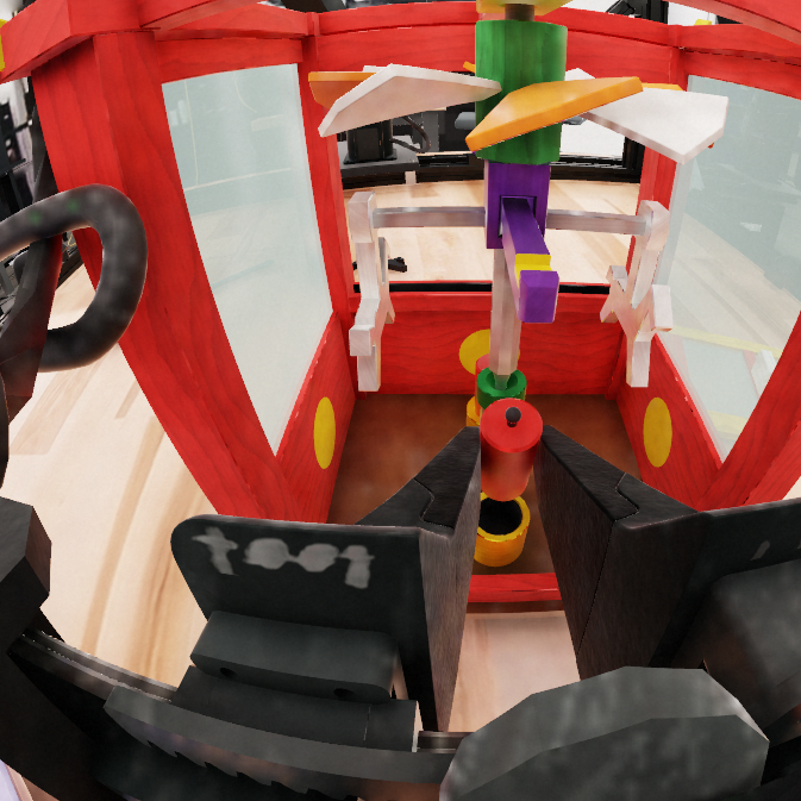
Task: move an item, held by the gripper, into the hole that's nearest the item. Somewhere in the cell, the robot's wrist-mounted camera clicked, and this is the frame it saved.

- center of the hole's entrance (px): [498, 514]
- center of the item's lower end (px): [502, 479]
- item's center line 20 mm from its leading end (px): [508, 447]
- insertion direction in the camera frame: [0.02, 0.76, 0.65]
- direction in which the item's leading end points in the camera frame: [0.04, 0.57, 0.82]
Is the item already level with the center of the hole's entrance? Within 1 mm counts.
no
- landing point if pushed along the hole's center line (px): [498, 514]
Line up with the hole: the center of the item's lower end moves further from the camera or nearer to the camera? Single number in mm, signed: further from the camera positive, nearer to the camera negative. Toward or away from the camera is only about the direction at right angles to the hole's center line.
0.2
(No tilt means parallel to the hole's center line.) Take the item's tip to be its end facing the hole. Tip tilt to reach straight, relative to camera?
14° toward the camera.
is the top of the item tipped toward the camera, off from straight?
yes
